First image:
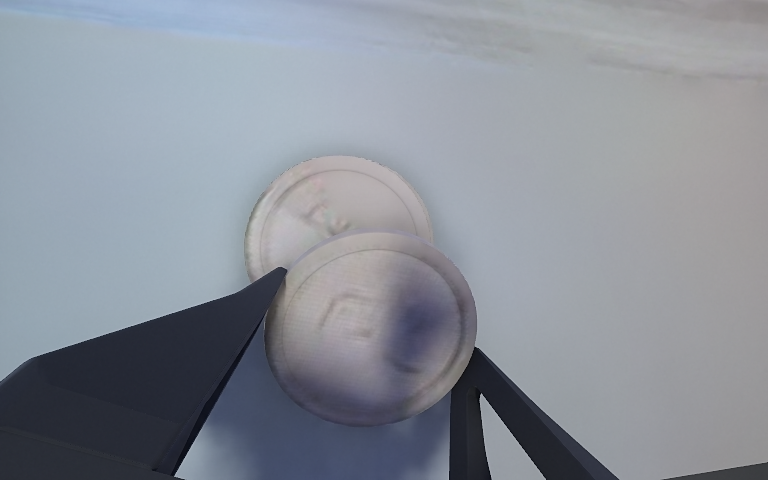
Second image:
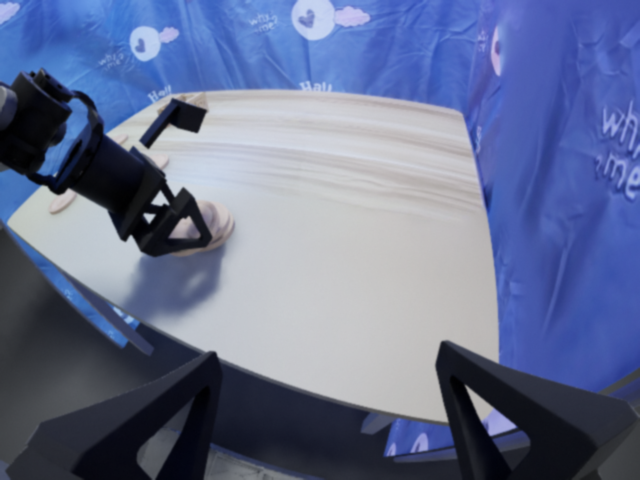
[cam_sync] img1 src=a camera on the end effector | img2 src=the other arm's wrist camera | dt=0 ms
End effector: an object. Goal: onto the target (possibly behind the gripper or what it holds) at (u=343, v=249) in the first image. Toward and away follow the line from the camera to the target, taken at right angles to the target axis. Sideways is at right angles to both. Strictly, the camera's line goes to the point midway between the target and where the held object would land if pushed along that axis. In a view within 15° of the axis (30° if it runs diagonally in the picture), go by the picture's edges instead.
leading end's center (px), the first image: [373, 326]
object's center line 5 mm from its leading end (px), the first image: [374, 332]
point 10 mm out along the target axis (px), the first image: [344, 251]
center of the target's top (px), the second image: [199, 220]
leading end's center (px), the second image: [190, 229]
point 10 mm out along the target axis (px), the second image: [197, 214]
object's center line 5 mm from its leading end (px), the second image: [188, 226]
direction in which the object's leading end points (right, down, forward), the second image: [0.13, 0.58, 0.80]
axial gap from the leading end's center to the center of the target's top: 13.8 mm
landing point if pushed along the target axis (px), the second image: [194, 237]
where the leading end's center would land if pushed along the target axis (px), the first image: [367, 315]

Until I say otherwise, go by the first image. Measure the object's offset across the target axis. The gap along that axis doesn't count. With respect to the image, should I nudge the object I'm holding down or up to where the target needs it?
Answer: up

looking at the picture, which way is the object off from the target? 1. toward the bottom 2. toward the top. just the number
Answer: 1

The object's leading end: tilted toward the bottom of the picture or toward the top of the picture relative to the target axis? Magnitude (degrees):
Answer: up, 9°

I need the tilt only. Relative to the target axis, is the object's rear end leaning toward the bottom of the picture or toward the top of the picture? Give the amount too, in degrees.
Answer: down, 9°

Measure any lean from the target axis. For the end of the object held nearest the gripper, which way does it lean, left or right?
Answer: left

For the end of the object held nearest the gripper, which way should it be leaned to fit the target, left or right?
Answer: right

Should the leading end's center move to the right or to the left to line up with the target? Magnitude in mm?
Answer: left, 10.4 mm

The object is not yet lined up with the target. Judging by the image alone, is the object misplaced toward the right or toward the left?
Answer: Toward the right

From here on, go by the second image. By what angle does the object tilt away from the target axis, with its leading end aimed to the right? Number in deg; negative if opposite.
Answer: 9

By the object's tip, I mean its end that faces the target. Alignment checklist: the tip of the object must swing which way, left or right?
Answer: left
